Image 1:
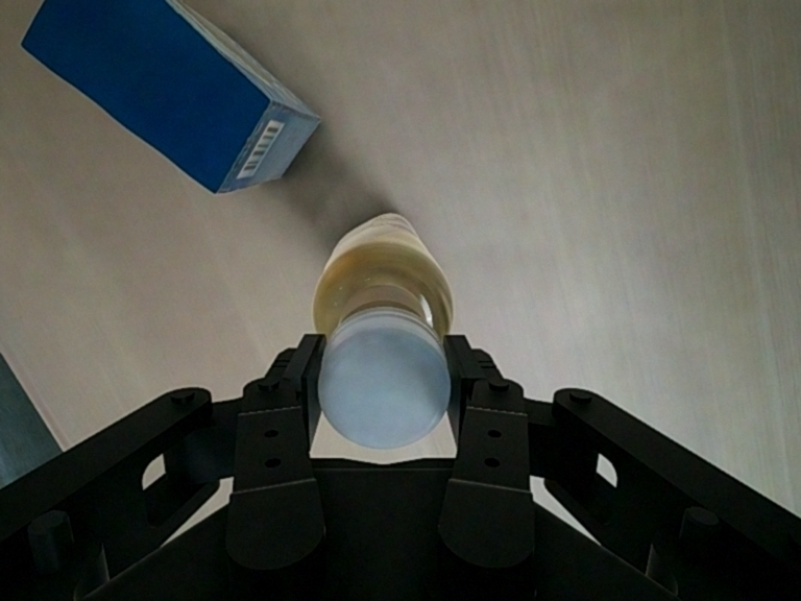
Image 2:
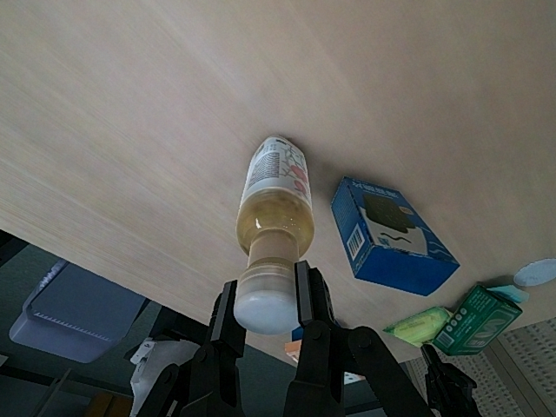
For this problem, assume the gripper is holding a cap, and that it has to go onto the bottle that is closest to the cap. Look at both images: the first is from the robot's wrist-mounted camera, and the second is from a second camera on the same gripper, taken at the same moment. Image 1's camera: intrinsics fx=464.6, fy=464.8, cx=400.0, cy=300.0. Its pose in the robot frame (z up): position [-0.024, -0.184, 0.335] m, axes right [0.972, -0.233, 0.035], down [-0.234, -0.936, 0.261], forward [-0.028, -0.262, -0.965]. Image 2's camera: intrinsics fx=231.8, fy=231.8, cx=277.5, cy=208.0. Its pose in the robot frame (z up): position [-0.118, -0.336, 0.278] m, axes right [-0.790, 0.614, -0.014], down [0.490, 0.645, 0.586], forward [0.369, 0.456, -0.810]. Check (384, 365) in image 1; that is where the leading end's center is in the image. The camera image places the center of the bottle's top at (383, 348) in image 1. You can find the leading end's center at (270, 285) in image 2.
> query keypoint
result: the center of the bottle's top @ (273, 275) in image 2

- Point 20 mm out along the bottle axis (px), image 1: (383, 371)
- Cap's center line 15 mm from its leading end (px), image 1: (384, 385)
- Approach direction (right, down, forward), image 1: [-0.04, -0.26, 0.96]
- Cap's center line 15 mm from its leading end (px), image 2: (269, 308)
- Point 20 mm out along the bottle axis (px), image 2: (272, 303)
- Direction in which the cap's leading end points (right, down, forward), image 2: [0.03, -0.57, 0.82]
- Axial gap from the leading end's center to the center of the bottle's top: 9.2 mm
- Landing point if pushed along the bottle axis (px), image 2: (271, 273)
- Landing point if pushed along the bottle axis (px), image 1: (384, 354)
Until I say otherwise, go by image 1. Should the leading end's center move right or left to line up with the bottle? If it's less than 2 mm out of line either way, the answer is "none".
none
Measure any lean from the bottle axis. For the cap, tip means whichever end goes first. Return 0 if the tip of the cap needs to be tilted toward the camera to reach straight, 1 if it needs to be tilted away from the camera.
1
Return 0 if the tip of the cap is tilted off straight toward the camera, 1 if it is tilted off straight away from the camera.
0
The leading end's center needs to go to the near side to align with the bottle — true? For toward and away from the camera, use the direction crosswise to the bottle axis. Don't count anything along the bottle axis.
Yes
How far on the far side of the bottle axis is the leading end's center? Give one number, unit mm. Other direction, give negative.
2.3
